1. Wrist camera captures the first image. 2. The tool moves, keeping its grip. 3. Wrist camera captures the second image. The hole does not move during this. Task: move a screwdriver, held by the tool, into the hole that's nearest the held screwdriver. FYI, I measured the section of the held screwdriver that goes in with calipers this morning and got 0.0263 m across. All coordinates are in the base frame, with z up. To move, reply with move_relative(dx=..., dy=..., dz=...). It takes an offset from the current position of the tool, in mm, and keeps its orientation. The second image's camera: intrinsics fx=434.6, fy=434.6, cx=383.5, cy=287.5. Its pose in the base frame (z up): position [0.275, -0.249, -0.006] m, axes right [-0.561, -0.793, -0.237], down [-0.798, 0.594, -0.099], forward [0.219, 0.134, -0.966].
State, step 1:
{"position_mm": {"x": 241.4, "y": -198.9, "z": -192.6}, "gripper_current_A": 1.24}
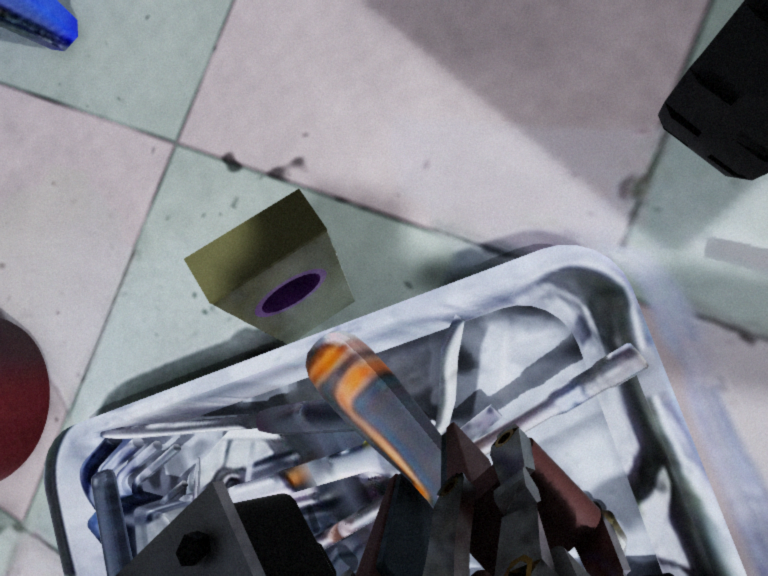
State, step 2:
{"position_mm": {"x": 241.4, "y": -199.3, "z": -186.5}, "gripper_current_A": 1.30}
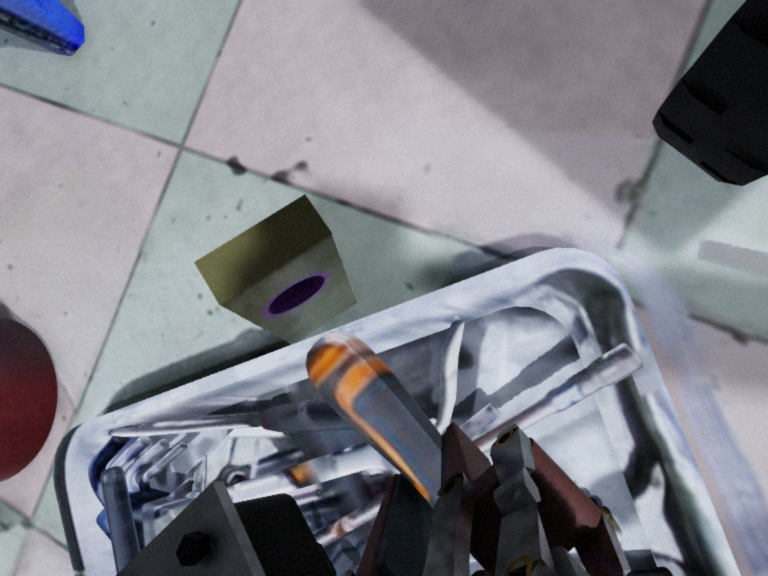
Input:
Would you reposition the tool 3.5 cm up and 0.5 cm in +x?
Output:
move_relative(dx=5.0, dy=0.0, dz=35.0)
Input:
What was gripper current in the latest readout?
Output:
1.30 A
